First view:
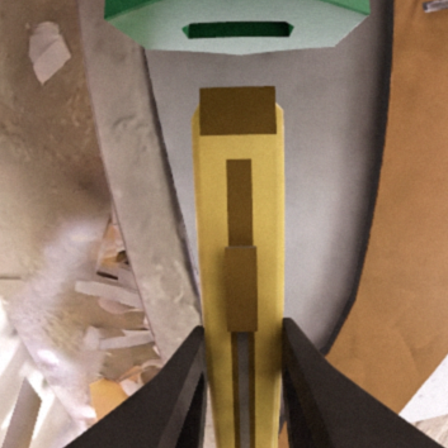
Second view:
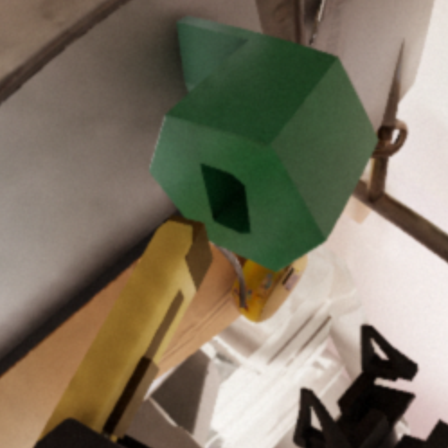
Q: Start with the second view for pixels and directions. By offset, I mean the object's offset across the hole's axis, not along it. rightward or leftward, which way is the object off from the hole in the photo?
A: leftward

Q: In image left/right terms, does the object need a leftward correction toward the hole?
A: No

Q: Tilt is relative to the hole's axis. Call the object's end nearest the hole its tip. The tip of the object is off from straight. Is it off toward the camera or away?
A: away

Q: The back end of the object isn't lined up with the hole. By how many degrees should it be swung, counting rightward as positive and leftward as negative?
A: -9°

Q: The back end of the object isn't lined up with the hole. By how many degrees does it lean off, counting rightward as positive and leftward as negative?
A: +9°
